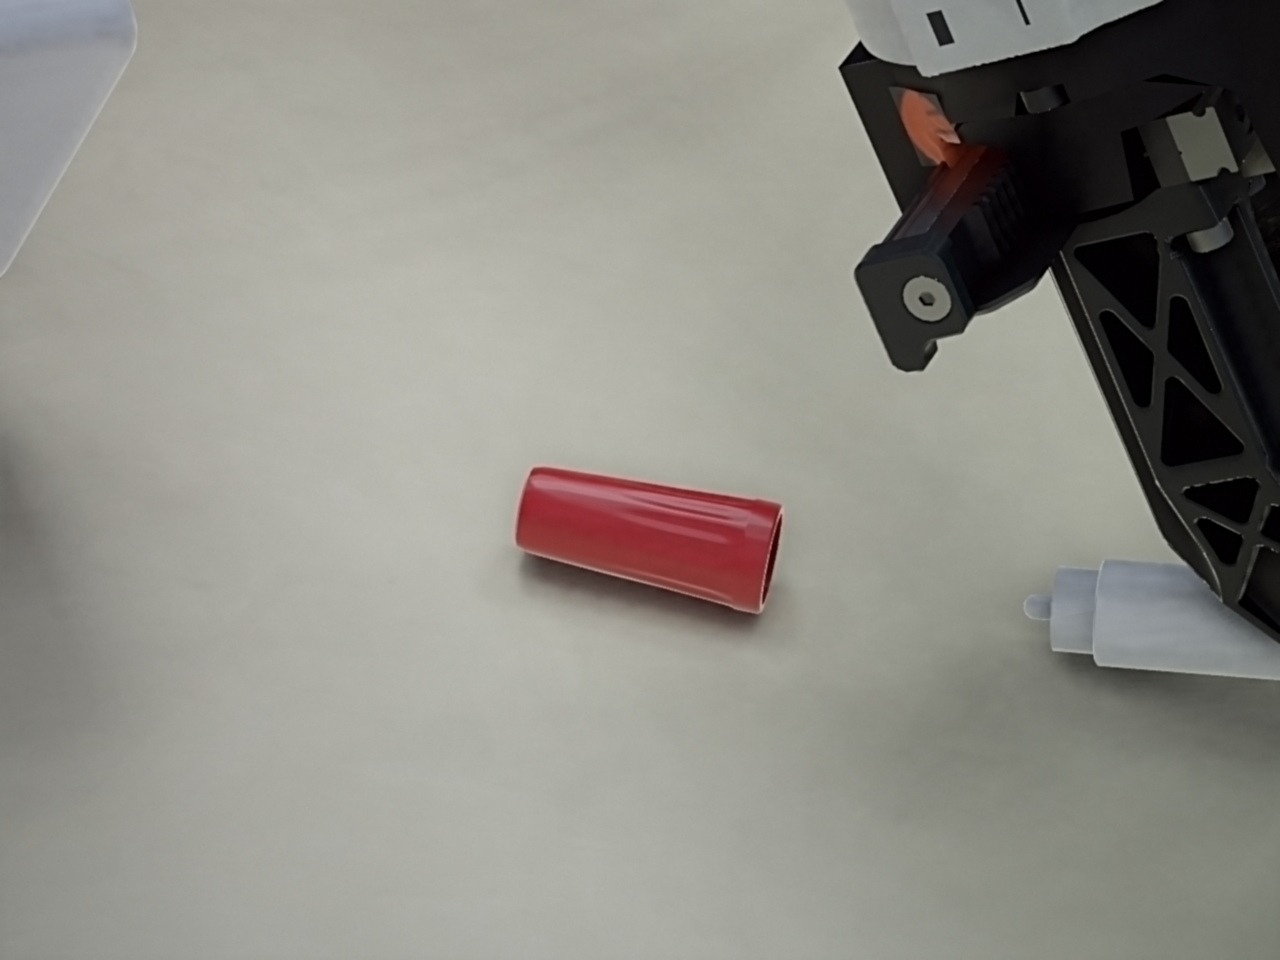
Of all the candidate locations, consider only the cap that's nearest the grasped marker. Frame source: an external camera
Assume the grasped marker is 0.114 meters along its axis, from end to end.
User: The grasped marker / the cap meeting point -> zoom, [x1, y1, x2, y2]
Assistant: [570, 270, 1260, 960]
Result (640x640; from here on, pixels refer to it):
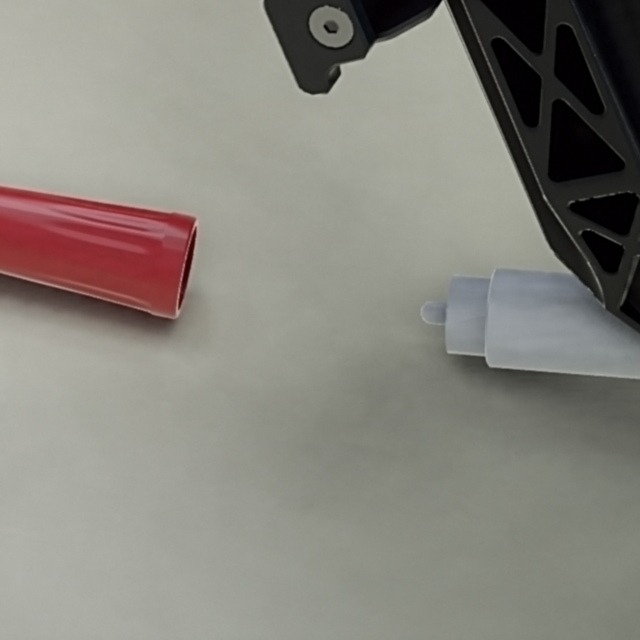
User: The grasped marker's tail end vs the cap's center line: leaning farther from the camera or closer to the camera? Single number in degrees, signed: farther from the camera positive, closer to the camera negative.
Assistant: -6
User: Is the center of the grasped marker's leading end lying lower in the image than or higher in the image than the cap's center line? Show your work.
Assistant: Leading end at (421, 311), cap at (187, 268)
Gap along the axis ≈ 34.8 mm
Pushed straight in, it lands at (190, 262)
Its miss has a component of 5.9 px up in the image
Scale that way ≈ 6.78 px/mm
Offset = 5.9 / 6.78 = 0.9 mm
=> Higher
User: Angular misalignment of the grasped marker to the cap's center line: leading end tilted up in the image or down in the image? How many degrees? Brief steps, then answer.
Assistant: Leading end at (421, 311)
20 mm back along its center line: (556, 322)
If it were straight, that would be at (555, 339)
The difference has a component of 17.7 px up in the image
At about 6.84 px/mm, that's 17.7 / 6.84 = 2.6 mm
Its tail end leans asin(2.6 / 20) = 7° that way, so its leading end points down in the image
=> Down, 7 degrees
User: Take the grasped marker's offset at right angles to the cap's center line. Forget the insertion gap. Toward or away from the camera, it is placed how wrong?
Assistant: Too far away from the camera
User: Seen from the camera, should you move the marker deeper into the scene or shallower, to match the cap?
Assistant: Shallower
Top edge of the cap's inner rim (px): (196, 225)
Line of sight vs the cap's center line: 85 degrees
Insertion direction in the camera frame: [-0.97, -0.20, 0.11]
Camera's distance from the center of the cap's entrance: 67.2 cm
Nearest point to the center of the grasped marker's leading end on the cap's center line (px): (419, 317)
